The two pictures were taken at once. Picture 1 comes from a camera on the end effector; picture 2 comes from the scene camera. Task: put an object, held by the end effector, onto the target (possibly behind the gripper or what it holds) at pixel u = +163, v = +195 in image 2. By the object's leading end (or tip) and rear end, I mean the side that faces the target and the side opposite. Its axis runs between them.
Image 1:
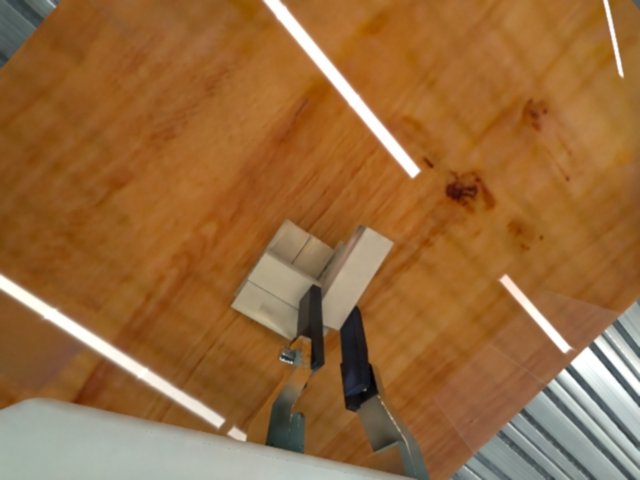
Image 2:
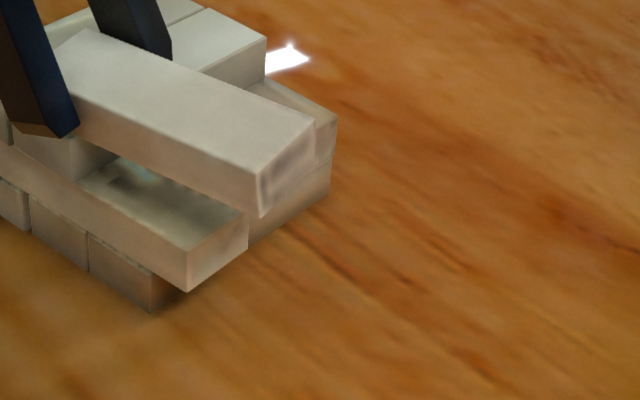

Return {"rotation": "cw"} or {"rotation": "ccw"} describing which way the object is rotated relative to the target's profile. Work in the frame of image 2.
{"rotation": "ccw"}
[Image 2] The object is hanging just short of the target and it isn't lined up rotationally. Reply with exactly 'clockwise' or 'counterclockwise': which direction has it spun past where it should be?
counterclockwise
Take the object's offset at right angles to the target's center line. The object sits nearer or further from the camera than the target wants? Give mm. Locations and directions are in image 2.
Further, 0.7 mm.
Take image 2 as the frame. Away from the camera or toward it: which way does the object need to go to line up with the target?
toward
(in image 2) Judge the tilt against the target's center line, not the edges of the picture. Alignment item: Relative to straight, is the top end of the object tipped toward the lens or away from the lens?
The top end is tipped 3° toward the lens.
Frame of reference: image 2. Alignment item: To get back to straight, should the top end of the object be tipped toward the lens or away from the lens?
The top end should be tipped 3° away from the lens.
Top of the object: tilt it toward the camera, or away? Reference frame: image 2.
Away
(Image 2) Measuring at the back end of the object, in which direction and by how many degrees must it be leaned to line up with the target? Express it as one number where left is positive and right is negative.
-7°
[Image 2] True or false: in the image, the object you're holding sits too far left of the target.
False
